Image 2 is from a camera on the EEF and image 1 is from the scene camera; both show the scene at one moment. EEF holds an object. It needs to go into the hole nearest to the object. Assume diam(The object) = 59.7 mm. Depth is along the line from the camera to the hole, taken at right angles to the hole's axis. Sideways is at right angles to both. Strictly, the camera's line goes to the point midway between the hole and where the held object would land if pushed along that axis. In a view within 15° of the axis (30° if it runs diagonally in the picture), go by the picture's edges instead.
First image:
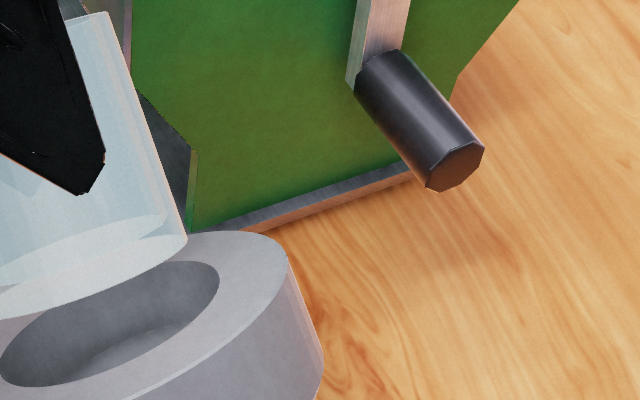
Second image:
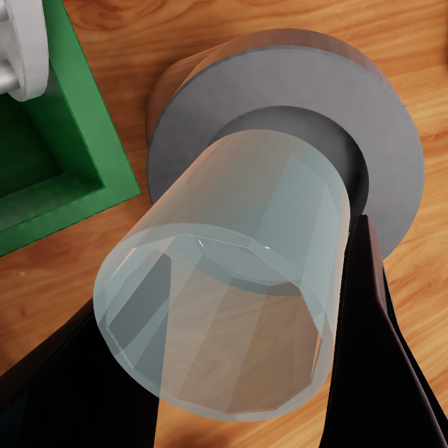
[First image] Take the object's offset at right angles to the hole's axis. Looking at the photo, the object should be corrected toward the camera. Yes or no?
Yes
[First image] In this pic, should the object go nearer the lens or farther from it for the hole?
Nearer
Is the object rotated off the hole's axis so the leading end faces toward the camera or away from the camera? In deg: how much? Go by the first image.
8 degrees toward
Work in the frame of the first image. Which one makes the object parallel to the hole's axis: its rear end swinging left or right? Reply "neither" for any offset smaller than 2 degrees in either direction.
left
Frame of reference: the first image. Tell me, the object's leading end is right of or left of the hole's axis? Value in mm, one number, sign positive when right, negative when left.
-1.2
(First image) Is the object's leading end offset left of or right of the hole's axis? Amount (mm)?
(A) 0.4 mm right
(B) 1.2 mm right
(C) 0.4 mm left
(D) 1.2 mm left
D
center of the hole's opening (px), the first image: (110, 318)
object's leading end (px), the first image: (84, 274)
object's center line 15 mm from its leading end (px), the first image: (66, 224)
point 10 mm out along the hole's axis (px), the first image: (95, 287)
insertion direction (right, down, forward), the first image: [0.32, 0.89, 0.33]
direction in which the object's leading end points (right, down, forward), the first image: [0.30, 0.93, 0.18]
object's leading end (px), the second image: (264, 210)
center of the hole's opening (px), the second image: (281, 189)
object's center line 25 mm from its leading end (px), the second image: (247, 246)
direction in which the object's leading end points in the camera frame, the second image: [0.25, -0.46, 0.85]
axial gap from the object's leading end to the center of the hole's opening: 12.8 mm
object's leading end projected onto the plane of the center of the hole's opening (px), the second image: (266, 194)
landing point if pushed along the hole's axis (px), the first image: (102, 314)
